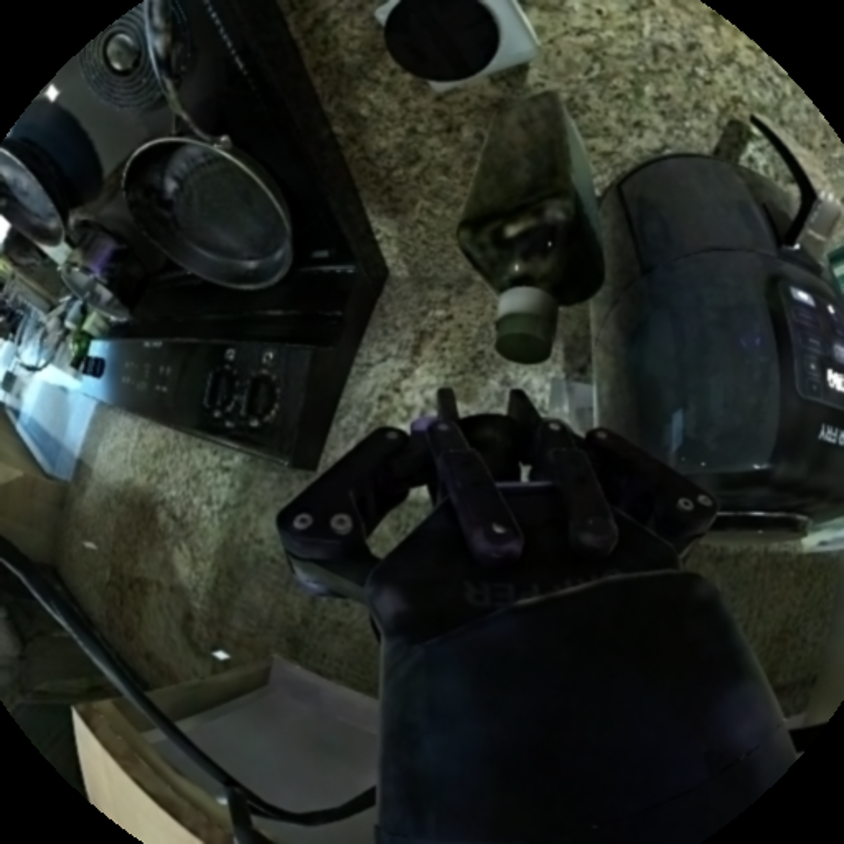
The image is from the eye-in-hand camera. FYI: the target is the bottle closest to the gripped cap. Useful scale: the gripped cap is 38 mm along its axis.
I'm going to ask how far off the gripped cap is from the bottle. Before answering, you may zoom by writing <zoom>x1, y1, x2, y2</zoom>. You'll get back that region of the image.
<zoom>390, 300, 600, 510</zoom>
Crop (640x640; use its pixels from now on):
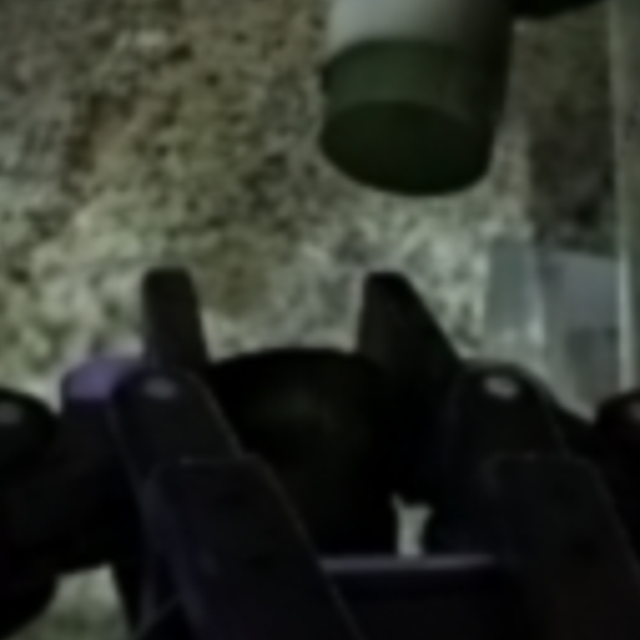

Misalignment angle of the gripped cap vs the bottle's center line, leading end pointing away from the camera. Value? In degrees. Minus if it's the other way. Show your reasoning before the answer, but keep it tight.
If it were straight, the gripped cap would be seen about 71° from end-on
It's seen about 70° from end-on
Its rear end leans 71 - 70 = 1° closer to the camera, so its leading end points farther from the camera
Answer: 1

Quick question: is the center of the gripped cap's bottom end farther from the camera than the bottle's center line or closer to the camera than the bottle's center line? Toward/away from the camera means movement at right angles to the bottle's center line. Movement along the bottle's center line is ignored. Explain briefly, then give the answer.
Leading end at (286, 386), bottle at (405, 152)
Gap along the axis ≈ 37.9 mm
Pushed straight on, it lands at (327, 170)
Its miss has a component of 31.9 px farther from the camera
Scale that way ≈ 3.29 px/mm
Offset = 31.9 / 3.29 = 9.7 mm
Answer: Farther

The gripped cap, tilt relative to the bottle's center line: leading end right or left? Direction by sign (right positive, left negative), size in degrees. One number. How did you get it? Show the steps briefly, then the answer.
Leading end at (286, 386)
10 mm back along its center line: (289, 450)
If it were straight, that would be at (272, 449)
The difference has a component of 16.8 px right
At about 6.79 px/mm, that's 16.8 / 6.79 = 2.5 mm
Its rear end leans asin(2.5 / 10) = 14° that way, so its leading end points left
Answer: -14
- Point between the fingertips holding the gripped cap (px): (272, 320)
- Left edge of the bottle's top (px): (318, 136)
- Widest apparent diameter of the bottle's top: 176 px
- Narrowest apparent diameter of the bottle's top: 95 px
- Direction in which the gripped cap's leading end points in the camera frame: [0.00, -0.93, 0.37]
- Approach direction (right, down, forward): [0.25, -0.92, 0.30]
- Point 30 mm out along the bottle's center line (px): (378, 327)
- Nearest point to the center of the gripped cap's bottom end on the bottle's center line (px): (369, 379)
